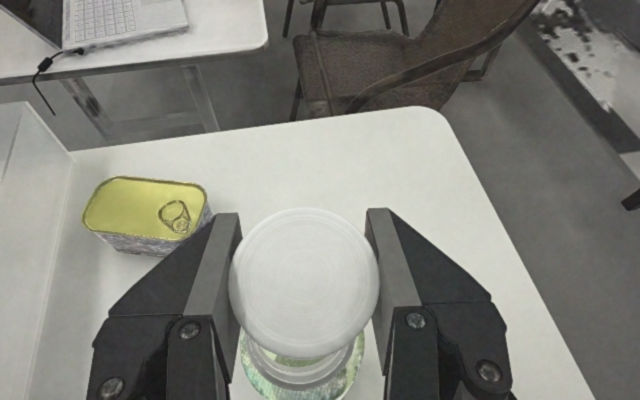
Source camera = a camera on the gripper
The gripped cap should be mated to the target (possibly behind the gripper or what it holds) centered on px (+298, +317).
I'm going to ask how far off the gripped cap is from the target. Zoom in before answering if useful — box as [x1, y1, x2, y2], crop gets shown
[110, 100, 410, 400]
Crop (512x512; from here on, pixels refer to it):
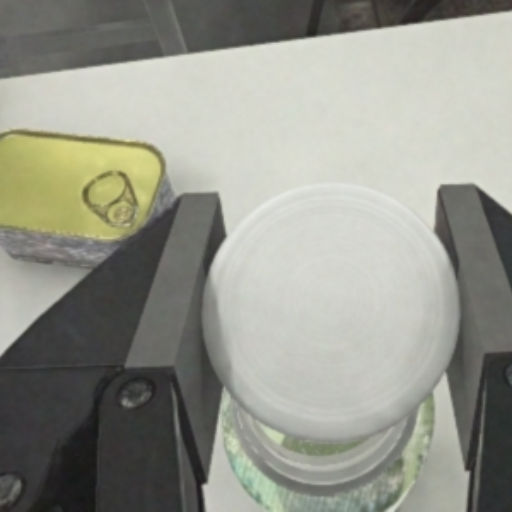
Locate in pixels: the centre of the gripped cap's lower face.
(333, 313)
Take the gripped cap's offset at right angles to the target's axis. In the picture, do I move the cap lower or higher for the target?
Move it lower in the picture.
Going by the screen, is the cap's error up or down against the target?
The error is up on the screen.
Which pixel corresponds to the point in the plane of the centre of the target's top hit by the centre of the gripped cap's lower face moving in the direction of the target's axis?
(337, 360)
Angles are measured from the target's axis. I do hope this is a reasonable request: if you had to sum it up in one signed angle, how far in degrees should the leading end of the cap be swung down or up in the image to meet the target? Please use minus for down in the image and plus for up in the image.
-10°
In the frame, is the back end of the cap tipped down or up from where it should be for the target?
down
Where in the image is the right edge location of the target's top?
(408, 371)
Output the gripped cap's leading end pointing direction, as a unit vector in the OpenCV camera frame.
[-0.02, 0.39, 0.92]
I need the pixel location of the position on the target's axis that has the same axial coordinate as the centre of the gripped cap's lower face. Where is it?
(313, 326)
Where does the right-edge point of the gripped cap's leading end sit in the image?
(451, 314)
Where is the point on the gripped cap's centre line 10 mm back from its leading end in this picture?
(331, 302)
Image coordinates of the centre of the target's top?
(322, 371)
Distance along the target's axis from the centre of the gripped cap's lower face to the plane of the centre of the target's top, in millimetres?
Hard to tell from nearly end-on: probably 18 to 32 mm. A side view would help.
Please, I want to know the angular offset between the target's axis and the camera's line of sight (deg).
14
